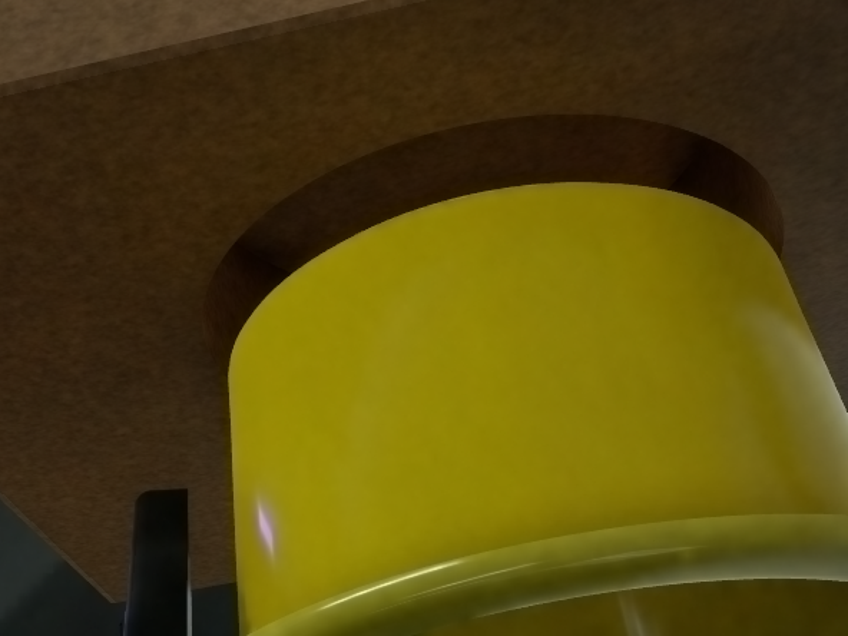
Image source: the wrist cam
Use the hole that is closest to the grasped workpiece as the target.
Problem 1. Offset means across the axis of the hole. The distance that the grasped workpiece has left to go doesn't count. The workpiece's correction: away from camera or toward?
Away from the camera.
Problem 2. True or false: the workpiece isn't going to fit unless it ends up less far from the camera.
False
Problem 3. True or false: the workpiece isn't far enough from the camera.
True
